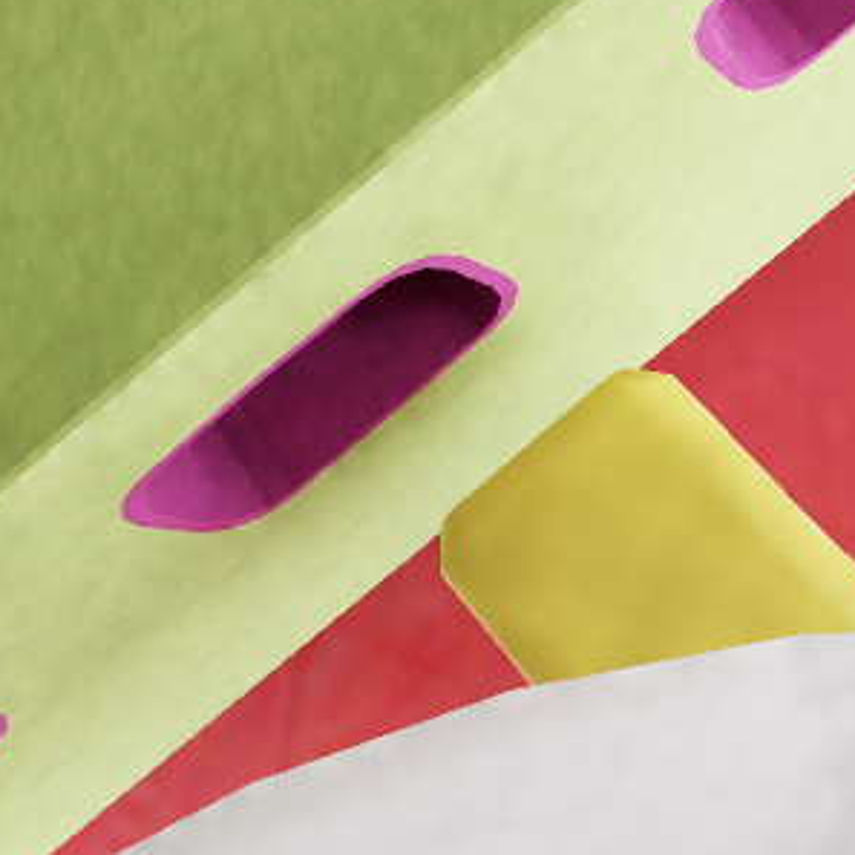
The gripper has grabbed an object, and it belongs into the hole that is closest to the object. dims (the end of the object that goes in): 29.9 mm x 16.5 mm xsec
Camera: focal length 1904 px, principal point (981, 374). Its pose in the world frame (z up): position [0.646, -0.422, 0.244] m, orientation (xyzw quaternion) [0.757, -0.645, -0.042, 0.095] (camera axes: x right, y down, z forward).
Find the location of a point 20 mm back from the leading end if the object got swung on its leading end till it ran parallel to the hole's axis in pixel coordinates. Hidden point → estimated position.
(660, 624)

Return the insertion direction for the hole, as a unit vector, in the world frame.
[0.60, 0.68, -0.43]

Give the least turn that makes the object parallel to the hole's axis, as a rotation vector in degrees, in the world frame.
[-8, 4, -3]

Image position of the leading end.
(540, 450)

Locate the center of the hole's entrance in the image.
(326, 398)

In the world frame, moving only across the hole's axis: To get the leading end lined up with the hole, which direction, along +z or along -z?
+z

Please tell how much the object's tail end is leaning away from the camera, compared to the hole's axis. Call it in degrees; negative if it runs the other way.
+7

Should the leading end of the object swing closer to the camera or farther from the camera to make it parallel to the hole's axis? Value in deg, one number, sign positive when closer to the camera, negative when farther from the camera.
-7

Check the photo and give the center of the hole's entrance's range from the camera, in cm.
17.7 cm

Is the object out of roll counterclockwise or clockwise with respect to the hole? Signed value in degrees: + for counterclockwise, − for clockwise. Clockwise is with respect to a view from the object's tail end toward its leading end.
-13

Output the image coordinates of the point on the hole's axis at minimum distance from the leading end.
(397, 506)

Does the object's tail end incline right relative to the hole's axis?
Yes

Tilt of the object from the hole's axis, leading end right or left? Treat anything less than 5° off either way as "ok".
Left

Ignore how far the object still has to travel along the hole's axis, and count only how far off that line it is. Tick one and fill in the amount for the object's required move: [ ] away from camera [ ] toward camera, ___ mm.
Toward camera, 8 mm

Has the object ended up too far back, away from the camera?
Yes

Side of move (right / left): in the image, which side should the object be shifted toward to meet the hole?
Left

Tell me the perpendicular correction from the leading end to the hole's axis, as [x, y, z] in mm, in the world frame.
[-4.1, 10.1, 10.3]

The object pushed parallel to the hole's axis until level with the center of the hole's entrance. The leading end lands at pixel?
(470, 349)

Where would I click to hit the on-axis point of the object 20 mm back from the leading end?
(682, 613)
